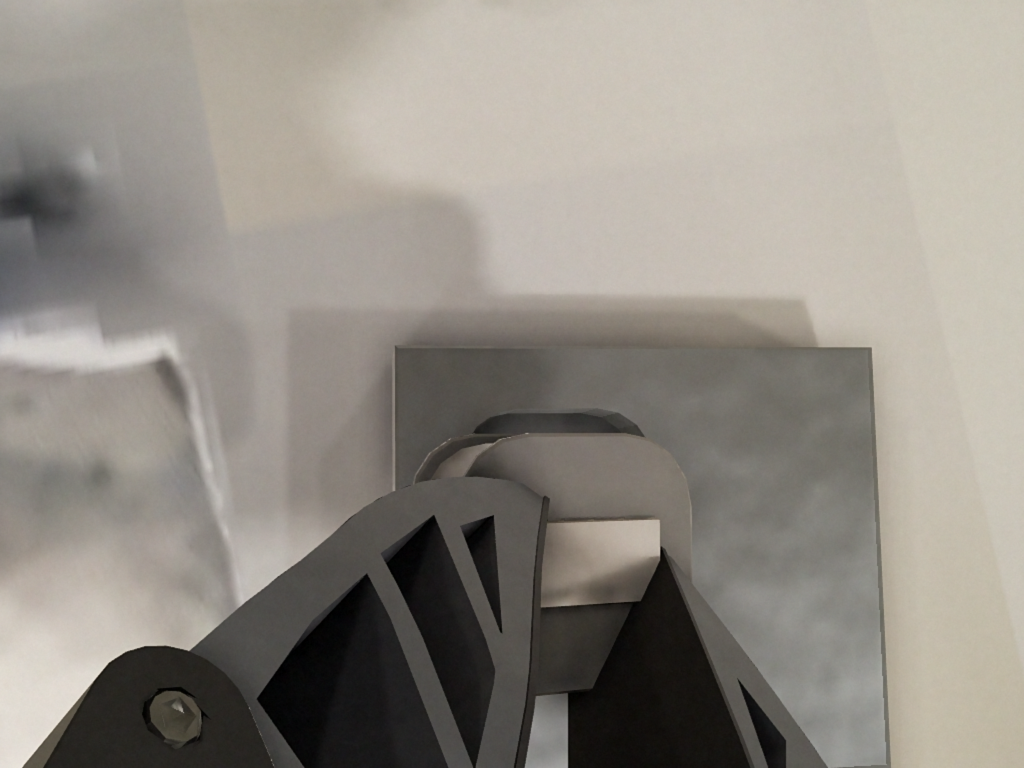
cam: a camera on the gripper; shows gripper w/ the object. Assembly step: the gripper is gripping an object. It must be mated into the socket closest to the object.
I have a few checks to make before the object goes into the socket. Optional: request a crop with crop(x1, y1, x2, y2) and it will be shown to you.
crop(210, 238, 740, 768)
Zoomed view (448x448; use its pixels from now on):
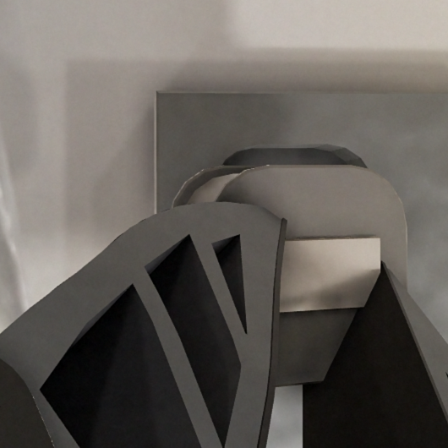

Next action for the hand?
Tilt the object's back end 11° to the left and 2° toward the top of the picture, pivoting on its leading end. Shift the object 0.012 m to the right and 0.003 m toward the top of the picture. Then push it straight in.
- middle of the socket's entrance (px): (295, 227)
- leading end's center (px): (258, 257)
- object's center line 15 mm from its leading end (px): (297, 269)
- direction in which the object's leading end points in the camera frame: [-0.33, 0.05, 0.94]

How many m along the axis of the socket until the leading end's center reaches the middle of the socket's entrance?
Hard to tell when looking along the axis: about 0.024 to 0.041 m. A side view would settle it.
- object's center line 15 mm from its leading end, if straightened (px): (275, 265)
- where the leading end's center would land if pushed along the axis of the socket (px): (231, 245)
